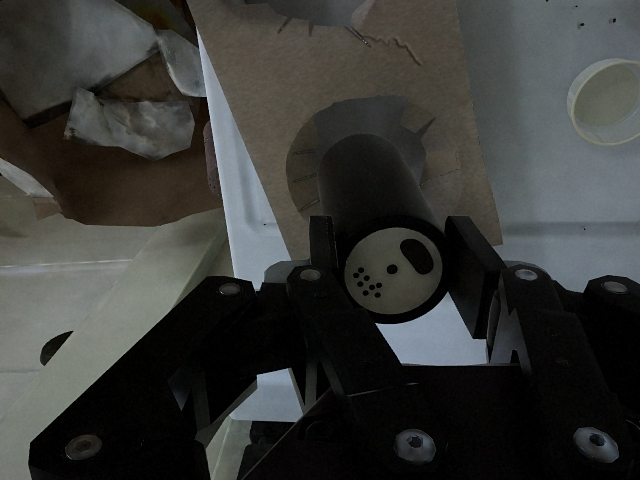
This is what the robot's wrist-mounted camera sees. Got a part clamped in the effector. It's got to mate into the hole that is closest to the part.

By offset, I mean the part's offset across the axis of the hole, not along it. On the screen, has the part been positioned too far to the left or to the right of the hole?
It has been positioned too far to the left.
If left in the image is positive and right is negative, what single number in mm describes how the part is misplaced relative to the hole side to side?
+5 mm
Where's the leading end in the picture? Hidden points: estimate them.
[361, 176]
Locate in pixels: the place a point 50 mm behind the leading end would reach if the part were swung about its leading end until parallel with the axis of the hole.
[356, 228]
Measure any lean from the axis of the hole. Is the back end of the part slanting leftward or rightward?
It slants rightward.
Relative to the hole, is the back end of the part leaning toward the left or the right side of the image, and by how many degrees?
Toward the right side, 8.0 degrees
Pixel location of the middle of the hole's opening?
[373, 177]
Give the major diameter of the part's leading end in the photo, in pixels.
90 px
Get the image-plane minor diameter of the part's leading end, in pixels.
85 px
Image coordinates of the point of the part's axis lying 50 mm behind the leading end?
[375, 219]
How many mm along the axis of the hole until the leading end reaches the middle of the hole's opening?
13 mm
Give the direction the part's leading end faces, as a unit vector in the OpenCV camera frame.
[-0.03, -0.42, 0.91]
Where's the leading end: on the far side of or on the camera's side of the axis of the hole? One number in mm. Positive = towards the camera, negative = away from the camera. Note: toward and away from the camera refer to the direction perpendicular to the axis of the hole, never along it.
5
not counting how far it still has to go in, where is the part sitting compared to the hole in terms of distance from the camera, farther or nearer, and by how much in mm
nearer, 5 mm
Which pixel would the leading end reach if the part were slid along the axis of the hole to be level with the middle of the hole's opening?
[363, 166]
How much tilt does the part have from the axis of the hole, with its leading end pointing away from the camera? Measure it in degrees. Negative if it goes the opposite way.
4.7
